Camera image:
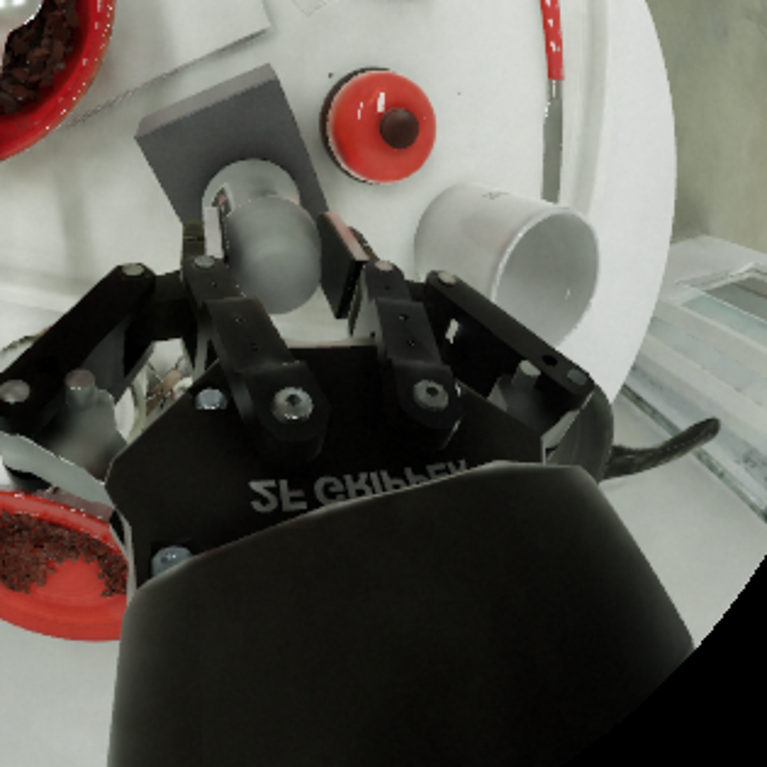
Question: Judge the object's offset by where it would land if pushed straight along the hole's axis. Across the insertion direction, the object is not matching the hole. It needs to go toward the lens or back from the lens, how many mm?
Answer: Back from the lens, 2.2 mm.
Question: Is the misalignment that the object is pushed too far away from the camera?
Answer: No
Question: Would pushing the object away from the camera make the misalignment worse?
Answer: No
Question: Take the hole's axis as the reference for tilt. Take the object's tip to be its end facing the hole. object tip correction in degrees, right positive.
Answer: 4
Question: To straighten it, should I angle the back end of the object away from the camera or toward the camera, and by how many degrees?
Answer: Away from the camera, 9 degrees
